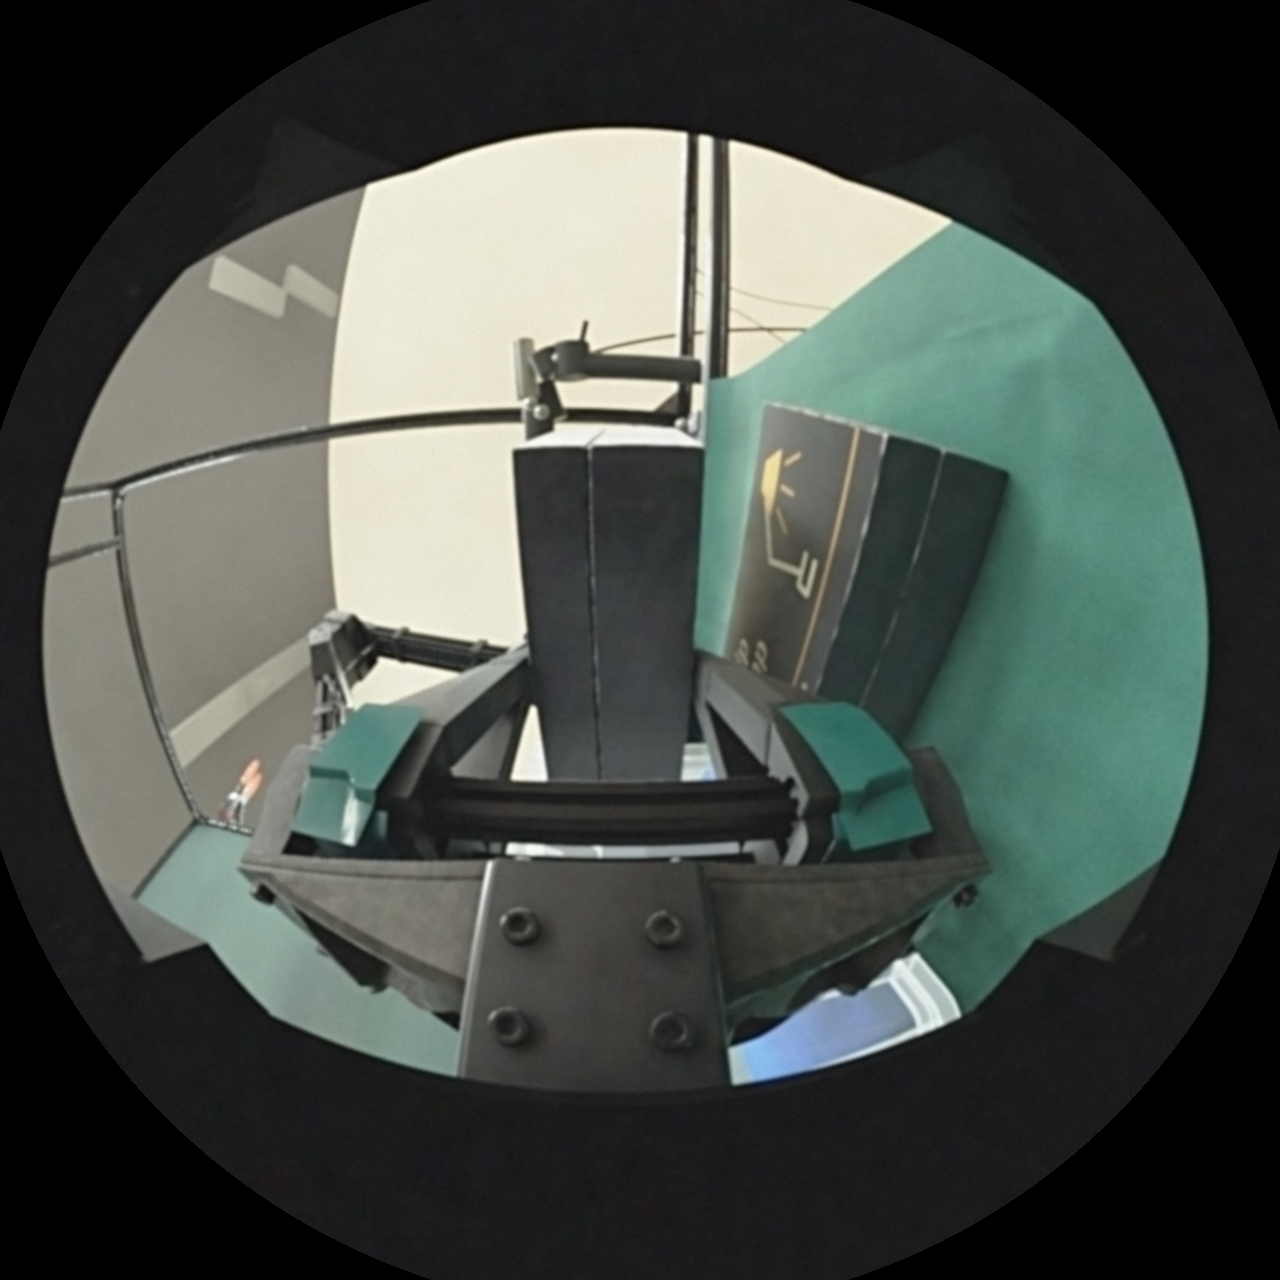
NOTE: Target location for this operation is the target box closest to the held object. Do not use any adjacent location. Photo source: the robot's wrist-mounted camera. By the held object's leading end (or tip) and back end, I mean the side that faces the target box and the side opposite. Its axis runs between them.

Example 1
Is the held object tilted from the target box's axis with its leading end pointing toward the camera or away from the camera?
Toward

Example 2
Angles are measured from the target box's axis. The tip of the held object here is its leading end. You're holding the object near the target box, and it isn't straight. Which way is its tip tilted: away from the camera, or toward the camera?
toward

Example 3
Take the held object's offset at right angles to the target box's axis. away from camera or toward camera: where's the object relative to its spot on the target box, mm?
away from camera, 20 mm

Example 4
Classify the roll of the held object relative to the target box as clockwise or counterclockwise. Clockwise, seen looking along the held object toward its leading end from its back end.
Counterclockwise

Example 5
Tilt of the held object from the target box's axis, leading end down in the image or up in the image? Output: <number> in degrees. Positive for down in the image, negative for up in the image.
0

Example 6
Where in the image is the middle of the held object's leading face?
x=680, y=615

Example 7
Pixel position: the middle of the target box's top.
x=773, y=600

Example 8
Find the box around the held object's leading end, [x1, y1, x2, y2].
[666, 429, 707, 818]

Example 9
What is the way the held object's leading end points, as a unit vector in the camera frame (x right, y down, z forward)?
[1.00, 0.01, 0.01]

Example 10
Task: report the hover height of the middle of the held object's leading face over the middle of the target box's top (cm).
3.2
